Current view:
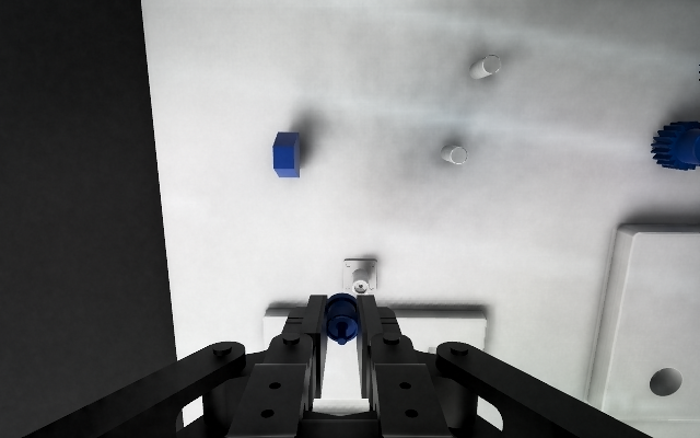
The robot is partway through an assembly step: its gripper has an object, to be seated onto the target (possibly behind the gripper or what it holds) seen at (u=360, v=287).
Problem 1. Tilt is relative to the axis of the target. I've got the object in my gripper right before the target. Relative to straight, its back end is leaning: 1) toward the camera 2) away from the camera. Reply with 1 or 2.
2
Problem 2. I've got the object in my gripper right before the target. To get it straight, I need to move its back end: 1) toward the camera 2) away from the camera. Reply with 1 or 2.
1
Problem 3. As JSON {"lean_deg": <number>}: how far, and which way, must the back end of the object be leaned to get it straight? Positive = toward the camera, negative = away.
{"lean_deg": 9}
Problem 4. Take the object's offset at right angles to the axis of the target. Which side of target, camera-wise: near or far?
Near.
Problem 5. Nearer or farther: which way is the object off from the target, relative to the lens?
Nearer
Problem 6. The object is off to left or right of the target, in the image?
Left
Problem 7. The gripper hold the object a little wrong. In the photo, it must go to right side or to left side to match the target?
Right side
